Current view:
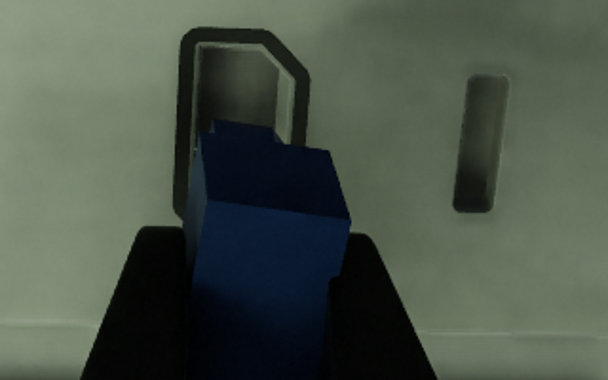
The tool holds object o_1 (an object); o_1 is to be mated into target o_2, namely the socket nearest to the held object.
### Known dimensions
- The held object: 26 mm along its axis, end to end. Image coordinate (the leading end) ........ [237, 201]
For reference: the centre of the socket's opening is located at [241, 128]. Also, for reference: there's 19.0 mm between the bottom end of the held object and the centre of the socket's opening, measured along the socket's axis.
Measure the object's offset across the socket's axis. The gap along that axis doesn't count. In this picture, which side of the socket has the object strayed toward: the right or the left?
It has strayed toward the left.
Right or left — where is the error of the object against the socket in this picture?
Left
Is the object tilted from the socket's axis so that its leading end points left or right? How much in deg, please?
0°
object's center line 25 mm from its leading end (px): [255, 317]
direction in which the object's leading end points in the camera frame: [-0.06, -0.40, 0.92]
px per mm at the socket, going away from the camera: 8.5
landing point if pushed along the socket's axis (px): [226, 132]
